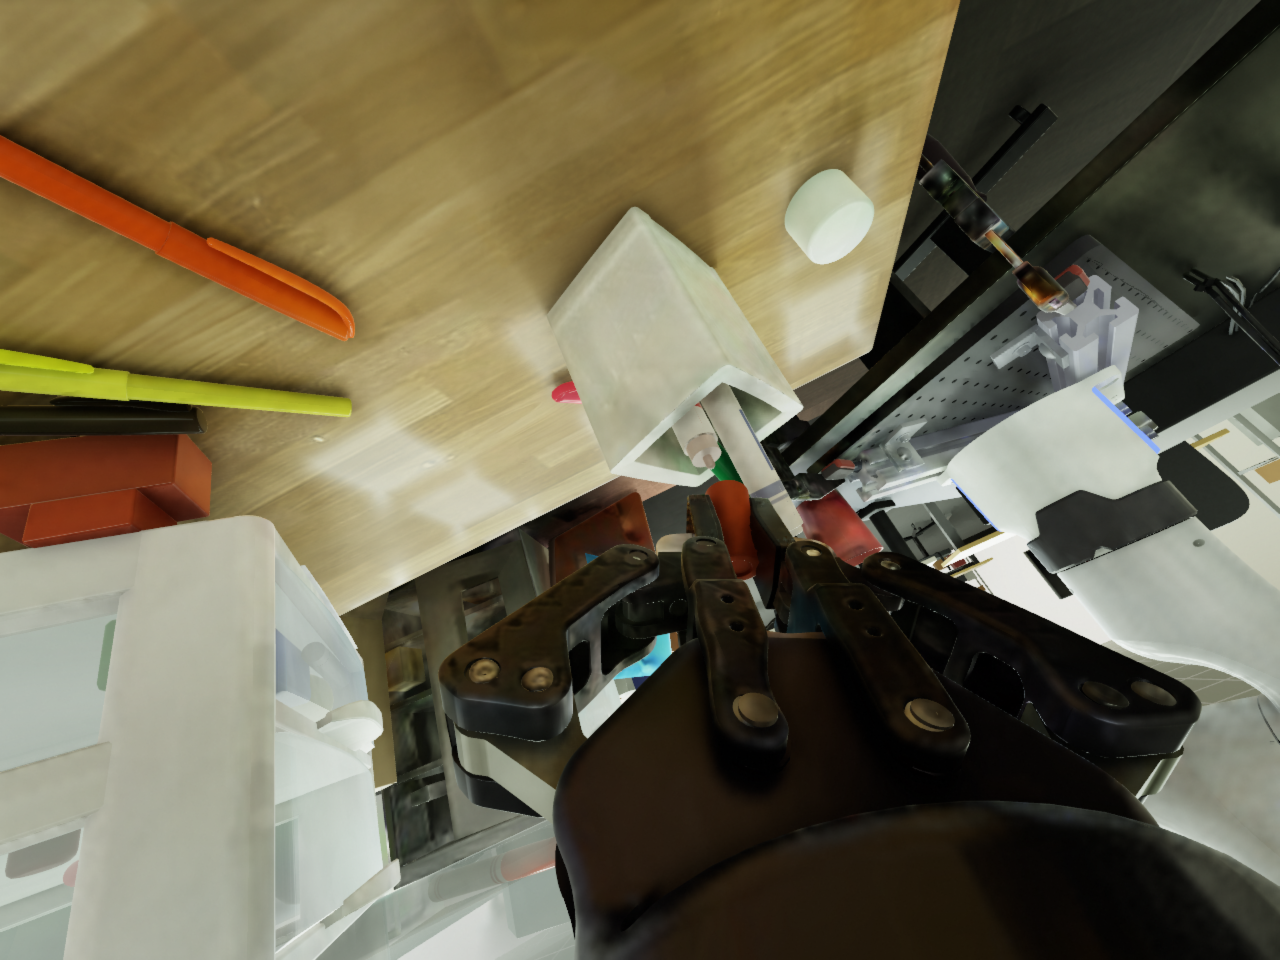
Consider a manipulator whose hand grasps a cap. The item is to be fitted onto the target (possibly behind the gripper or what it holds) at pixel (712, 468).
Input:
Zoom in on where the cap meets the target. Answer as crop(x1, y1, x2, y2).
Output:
crop(670, 430, 820, 580)
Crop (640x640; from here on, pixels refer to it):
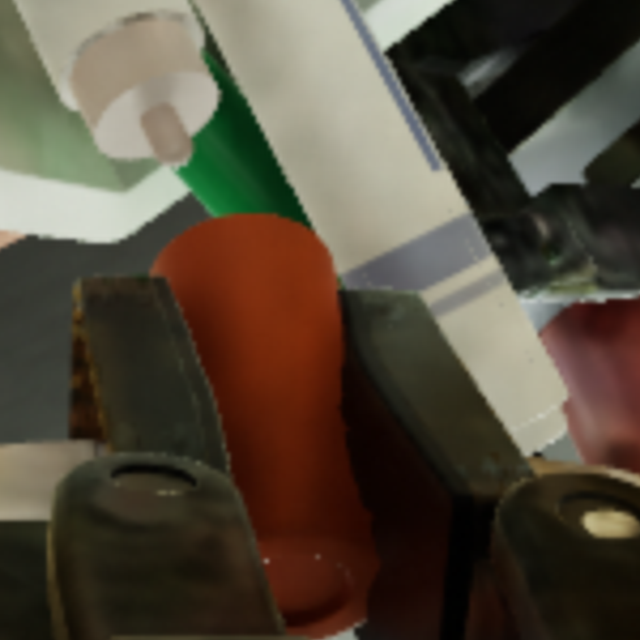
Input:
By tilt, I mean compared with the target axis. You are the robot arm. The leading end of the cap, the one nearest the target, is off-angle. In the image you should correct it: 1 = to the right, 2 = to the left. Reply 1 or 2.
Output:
2
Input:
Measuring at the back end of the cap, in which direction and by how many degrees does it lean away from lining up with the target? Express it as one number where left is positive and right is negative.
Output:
+12°
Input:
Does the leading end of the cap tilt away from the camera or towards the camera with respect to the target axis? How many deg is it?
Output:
Away, 26°
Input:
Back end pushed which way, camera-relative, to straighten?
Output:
Away from the camera.
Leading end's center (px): (240, 278)
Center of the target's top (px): (180, 162)
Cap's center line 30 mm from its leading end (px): (287, 560)
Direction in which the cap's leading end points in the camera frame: [0.02, -0.68, 0.73]
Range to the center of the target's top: 18.2 cm
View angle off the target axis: 66°
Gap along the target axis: 12.3 mm
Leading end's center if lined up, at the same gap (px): (240, 279)
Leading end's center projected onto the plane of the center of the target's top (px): (180, 161)
